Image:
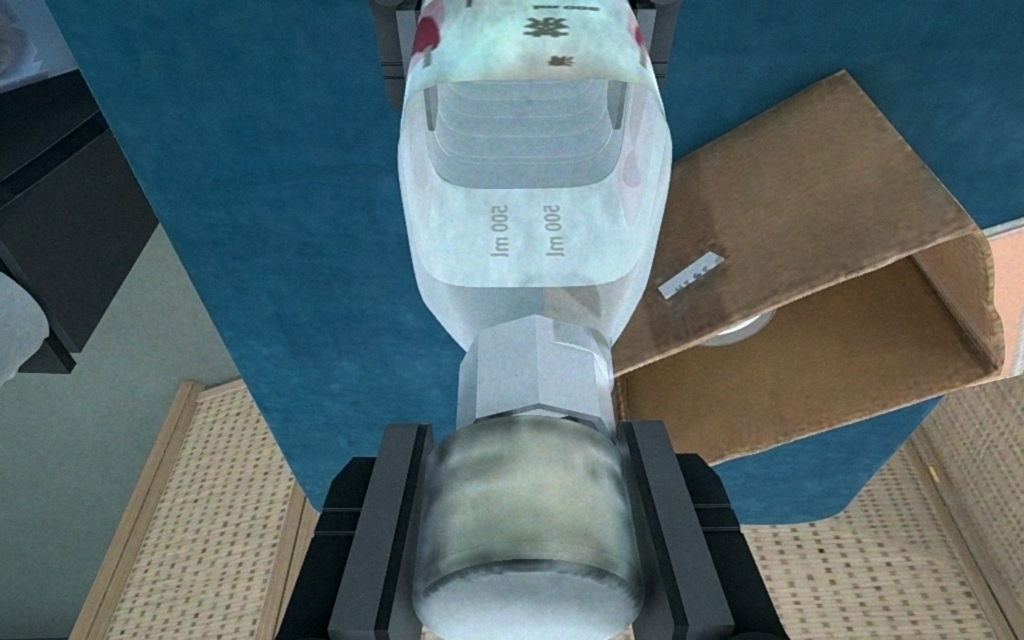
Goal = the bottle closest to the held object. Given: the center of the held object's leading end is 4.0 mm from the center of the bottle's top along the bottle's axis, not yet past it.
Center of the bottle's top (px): [536, 450]
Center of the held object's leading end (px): [524, 478]
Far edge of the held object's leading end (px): [527, 529]
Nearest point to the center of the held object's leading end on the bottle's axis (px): [537, 473]
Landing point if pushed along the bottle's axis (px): [524, 455]
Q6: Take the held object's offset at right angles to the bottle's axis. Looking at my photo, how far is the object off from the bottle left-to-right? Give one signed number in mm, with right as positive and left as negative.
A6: -2 mm
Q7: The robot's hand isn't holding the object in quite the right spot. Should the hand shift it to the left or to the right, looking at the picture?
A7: It should shift it to the right.
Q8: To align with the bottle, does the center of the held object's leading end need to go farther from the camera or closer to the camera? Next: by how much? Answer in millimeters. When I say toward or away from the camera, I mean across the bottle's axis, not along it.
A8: 1 mm closer
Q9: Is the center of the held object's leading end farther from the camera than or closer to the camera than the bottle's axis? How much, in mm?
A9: 1 mm farther
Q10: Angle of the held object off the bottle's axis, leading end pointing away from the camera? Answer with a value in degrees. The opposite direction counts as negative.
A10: +4.7
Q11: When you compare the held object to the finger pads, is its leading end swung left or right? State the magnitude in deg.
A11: 0.1° left
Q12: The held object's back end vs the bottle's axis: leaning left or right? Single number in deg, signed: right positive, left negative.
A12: -0.1
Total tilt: 4.7°
